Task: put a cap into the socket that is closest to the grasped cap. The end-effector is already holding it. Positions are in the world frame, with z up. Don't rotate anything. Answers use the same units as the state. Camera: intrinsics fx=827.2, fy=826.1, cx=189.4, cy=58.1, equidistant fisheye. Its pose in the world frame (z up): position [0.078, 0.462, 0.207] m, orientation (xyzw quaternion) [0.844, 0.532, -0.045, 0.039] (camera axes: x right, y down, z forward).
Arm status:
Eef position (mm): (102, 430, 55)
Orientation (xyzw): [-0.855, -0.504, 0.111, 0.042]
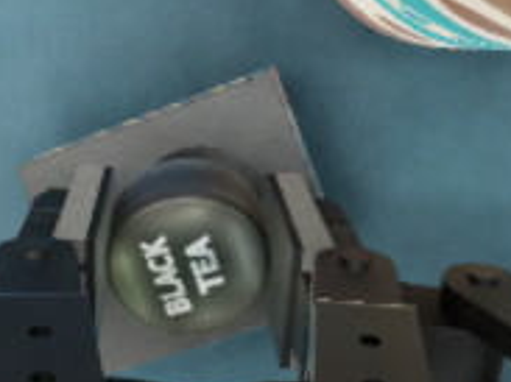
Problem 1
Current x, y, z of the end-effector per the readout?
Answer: (102, 430, 55)
